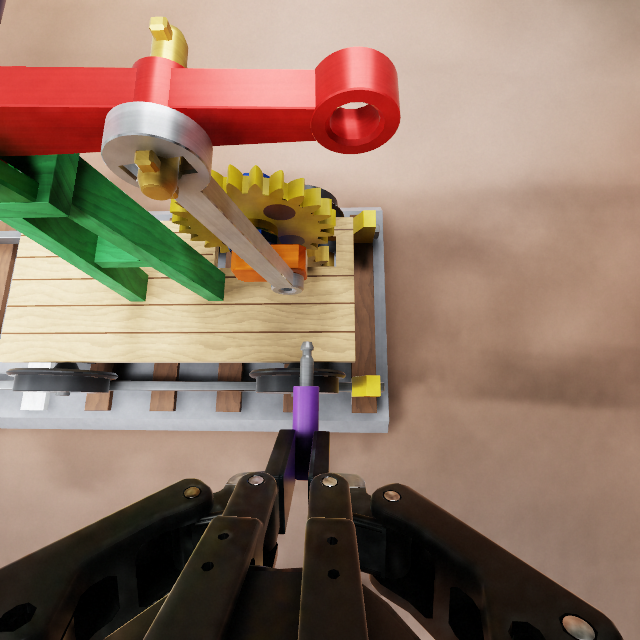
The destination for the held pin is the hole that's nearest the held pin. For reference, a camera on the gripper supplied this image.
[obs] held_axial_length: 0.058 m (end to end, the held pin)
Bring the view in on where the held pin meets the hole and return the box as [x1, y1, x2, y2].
[210, 240, 400, 430]
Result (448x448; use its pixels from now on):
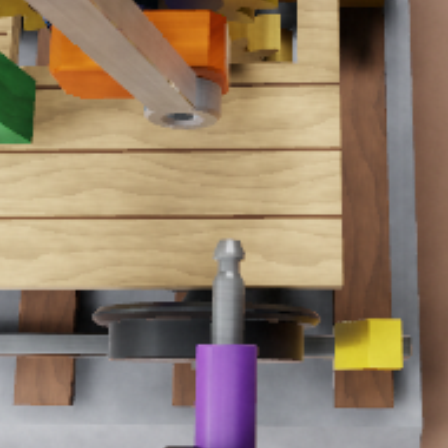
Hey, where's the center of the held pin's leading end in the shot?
(229, 240)
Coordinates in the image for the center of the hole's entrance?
(182, 119)
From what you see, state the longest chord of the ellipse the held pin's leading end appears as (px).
27 px
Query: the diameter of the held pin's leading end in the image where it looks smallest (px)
3 px
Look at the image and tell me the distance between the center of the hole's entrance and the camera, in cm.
17.1 cm
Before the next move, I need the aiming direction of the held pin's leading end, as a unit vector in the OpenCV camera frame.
[0.01, -0.98, 0.19]
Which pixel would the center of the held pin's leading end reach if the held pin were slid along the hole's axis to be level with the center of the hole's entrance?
(230, 123)
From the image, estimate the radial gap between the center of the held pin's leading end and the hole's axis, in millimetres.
9.6 mm
